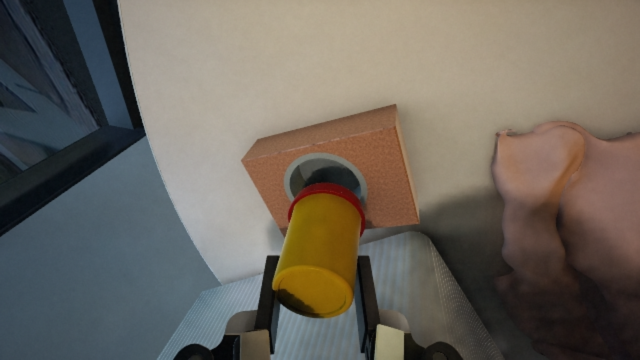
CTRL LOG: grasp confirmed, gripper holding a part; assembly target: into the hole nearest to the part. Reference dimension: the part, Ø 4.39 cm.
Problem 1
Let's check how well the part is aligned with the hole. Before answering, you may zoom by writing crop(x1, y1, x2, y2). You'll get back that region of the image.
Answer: crop(240, 110, 450, 320)
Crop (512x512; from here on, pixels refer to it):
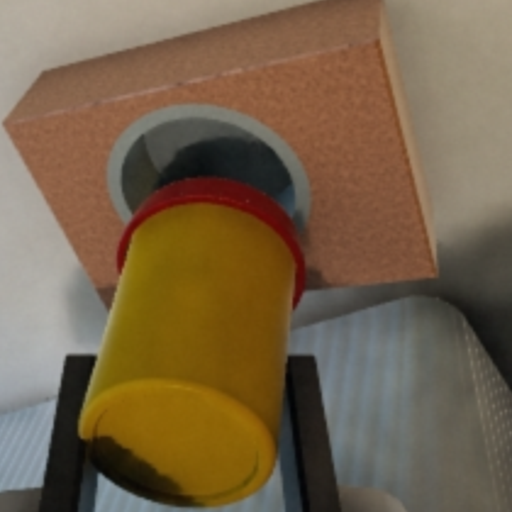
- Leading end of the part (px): [214, 247]
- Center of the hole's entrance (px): [206, 193]
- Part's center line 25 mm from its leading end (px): [200, 322]
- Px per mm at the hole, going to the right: 4.0
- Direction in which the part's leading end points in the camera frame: [0.15, -0.55, 0.82]
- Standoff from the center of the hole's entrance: 13.2 mm
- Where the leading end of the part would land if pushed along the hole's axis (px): [224, 213]
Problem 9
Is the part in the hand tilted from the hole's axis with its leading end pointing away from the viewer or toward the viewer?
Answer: Away
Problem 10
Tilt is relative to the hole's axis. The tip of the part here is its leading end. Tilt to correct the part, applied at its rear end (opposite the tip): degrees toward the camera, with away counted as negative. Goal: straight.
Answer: -3°
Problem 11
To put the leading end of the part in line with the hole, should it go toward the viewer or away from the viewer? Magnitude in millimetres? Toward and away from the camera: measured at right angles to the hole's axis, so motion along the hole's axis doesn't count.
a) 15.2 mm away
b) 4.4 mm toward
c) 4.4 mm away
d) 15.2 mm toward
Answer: b
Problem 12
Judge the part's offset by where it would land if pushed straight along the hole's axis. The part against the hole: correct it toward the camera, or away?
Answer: toward the camera
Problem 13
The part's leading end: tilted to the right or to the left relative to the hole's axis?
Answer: Left
